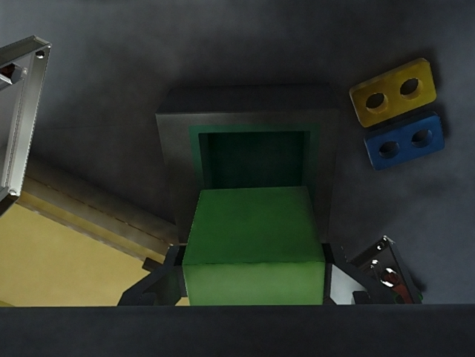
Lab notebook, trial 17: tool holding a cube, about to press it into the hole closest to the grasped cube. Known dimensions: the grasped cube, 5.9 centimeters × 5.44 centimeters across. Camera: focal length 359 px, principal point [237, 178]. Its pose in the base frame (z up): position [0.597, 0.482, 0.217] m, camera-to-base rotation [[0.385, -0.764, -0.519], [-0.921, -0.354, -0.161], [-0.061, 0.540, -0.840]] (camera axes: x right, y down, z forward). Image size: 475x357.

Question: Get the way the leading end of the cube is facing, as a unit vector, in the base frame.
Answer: [-0.07, -0.01, -1.00]
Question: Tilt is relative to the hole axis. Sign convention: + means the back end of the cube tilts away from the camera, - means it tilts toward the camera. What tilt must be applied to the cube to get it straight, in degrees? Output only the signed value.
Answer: +4
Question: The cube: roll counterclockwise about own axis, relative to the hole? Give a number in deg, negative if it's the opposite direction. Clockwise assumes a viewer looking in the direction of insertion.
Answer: 1
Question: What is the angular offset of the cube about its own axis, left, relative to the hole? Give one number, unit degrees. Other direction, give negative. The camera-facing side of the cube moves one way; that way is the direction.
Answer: 1
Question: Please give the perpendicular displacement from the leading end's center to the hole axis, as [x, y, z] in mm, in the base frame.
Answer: [26.3, 12.5, 0.0]
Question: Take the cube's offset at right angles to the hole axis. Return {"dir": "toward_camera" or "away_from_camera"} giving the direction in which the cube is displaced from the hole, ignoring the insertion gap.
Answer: {"dir": "away_from_camera"}
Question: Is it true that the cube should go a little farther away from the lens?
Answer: No
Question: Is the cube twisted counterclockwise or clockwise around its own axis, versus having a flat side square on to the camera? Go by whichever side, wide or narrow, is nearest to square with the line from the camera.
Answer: counterclockwise
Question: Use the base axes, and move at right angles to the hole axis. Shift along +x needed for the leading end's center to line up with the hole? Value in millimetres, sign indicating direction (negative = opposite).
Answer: 26.3
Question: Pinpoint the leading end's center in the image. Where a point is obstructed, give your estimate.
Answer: [255, 227]
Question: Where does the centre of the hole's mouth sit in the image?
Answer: [254, 175]
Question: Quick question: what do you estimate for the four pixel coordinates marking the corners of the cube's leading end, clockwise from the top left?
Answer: [201, 189], [307, 185], [304, 261], [210, 263]
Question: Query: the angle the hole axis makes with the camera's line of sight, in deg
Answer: 32
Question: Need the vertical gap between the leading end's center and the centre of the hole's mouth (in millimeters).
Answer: 10.6
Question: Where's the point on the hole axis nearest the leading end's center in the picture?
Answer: [254, 186]
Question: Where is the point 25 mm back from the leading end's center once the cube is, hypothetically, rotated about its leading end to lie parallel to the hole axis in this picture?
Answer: [254, 257]
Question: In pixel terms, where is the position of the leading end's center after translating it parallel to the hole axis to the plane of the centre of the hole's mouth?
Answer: [255, 215]
